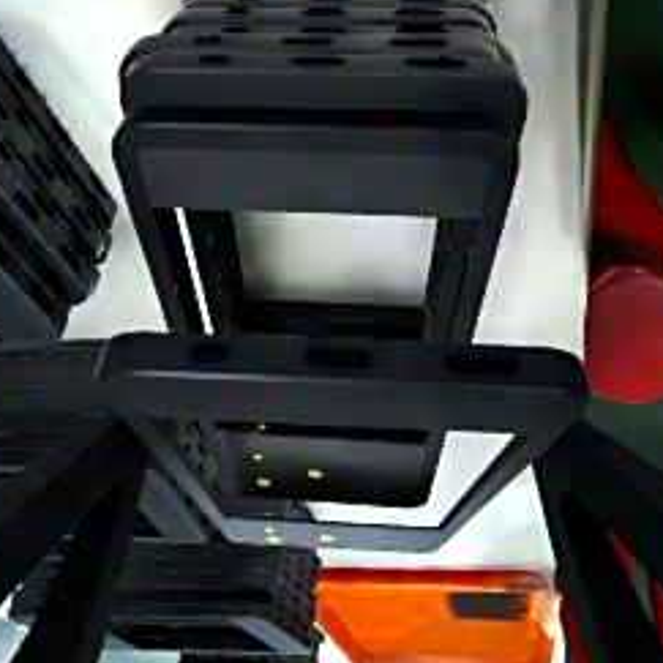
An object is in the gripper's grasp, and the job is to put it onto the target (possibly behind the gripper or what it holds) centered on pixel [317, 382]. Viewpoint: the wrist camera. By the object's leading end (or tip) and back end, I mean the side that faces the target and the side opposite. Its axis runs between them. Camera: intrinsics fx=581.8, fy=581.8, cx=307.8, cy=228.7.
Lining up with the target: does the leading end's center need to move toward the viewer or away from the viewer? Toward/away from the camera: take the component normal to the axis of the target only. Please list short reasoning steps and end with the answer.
Leading end at (334, 473), target at (317, 382)
Gap along the axis ≈ 18.6 mm
Pushed straight on, it lands at (337, 408)
Its miss has a component of 24.5 px away from the viewer
Scale that way ≈ 1.9 px/mm
Offset = 24.5 / 1.9 = 12.9 mm
Final answer: Toward
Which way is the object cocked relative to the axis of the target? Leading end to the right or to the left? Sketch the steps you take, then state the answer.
Leading end at (334, 473)
10 mm back along its center line: (333, 515)
If it were straight, that would be at (331, 513)
The difference has a component of 1.4 px to the right
At about 4.01 px/mm, that's 1.4 / 4.01 = 0.3 mm
Its back end leans asin(0.3 / 10) = 2° that way, so its leading end points to the left
Final answer: Left
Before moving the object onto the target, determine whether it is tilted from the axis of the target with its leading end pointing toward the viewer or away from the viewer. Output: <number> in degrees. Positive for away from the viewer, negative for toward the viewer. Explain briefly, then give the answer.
If it were straight, the object would be seen about 66° from end-on
It's seen about 77° from end-on
Its back end leans 77 - 66 = 11° away from the viewer, so its leading end points toward the viewer
Final answer: -11
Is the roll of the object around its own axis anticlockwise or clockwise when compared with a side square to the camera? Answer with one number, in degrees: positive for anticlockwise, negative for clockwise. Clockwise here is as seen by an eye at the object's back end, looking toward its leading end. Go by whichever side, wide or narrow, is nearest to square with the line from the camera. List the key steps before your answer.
Across its leading end, its midline runs from (191, 466) to (480, 481)
Square to the camera, that would run from (191, 466) to (480, 481)
So it's rolled about 0°
Final answer: 0
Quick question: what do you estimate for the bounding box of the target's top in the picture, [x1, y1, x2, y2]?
[96, 121, 533, 512]
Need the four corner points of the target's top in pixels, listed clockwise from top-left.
(96, 121), (533, 131), (427, 512), (220, 495)
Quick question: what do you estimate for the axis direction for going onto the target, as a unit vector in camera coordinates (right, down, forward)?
[0.09, -0.69, 0.72]
